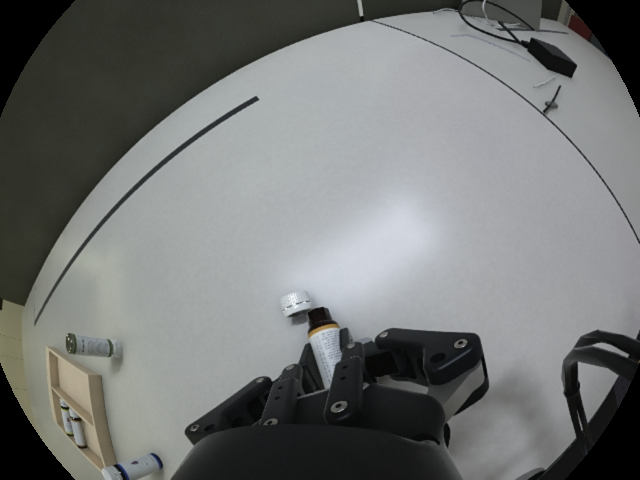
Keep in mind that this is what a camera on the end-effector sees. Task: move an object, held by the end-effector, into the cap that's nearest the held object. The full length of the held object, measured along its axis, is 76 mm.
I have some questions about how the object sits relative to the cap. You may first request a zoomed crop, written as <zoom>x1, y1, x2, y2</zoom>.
<zoom>280, 280, 380, 380</zoom>
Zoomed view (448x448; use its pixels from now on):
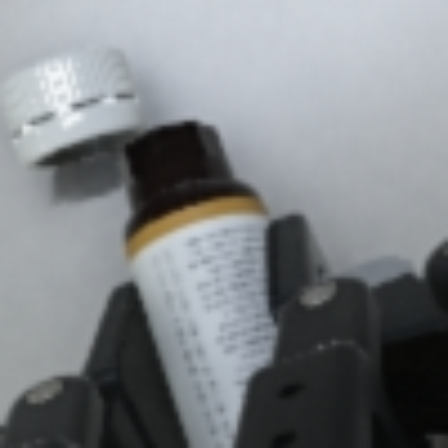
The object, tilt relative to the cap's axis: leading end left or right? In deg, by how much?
right, 2°
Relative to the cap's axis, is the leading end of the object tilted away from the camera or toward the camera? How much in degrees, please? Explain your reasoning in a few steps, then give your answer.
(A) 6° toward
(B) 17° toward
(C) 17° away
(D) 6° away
If it were straight, the object would be seen about 82° from end-on
It's seen about 65° from end-on
Its rear end leans 82 - 65 = 17° toward the camera, so its leading end points away from the camera
Final answer: C
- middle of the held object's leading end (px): (166, 146)
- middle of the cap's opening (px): (87, 149)
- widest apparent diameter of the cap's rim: 110 px
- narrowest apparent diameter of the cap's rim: 18 px
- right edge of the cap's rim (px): (139, 131)
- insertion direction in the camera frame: [-0.34, -0.85, 0.41]
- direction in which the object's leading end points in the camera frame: [-0.30, -0.69, 0.66]
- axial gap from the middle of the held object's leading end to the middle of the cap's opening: 3.6 mm
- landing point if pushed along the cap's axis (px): (159, 127)
